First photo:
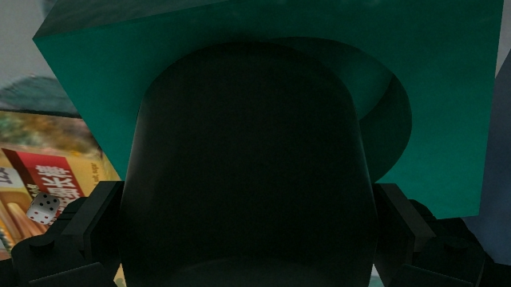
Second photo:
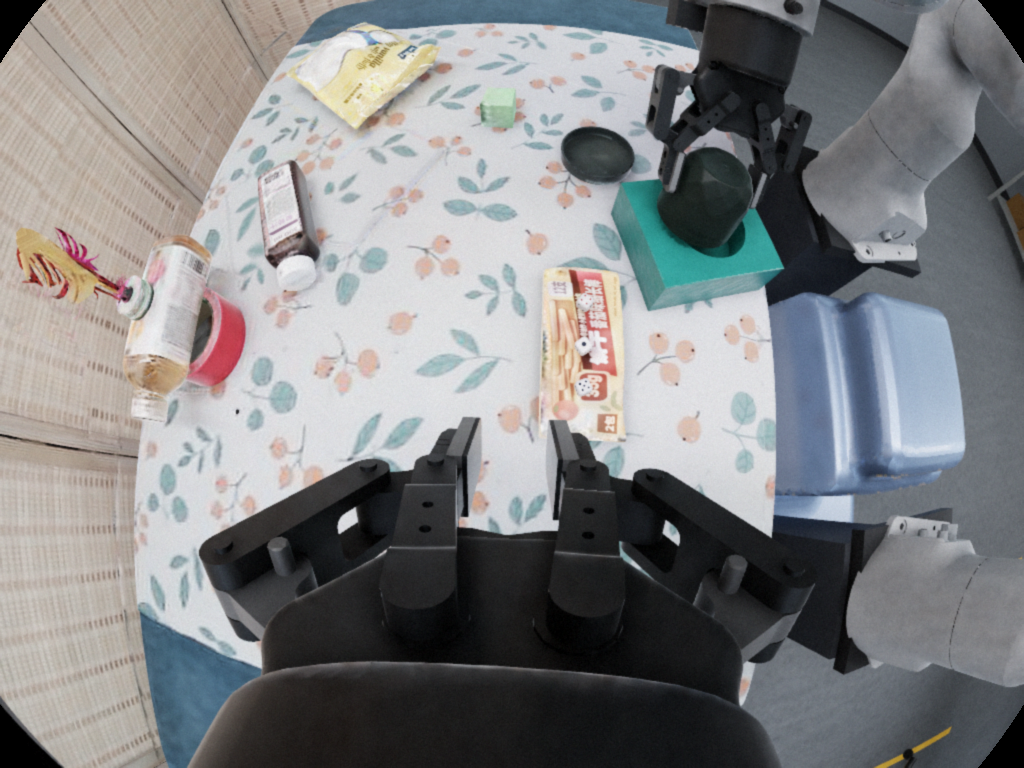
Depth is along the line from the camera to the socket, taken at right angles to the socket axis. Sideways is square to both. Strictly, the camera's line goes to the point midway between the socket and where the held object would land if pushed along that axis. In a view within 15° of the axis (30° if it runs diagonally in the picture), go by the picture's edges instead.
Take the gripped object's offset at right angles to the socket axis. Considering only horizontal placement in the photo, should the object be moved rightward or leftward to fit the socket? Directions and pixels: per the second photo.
It should be moved rightward.
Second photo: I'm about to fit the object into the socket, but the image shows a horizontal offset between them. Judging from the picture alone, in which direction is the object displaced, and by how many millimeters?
Left, 13.9 mm.
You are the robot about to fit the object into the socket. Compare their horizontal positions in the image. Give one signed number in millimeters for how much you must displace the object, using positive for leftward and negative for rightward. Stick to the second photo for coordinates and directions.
-13.9 mm
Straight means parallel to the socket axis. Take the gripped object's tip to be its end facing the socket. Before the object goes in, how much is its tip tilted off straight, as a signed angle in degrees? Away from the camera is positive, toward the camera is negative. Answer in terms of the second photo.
-6°
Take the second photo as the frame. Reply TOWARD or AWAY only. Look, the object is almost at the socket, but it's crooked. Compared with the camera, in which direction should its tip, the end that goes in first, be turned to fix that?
AWAY
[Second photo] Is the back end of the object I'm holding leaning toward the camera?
No.
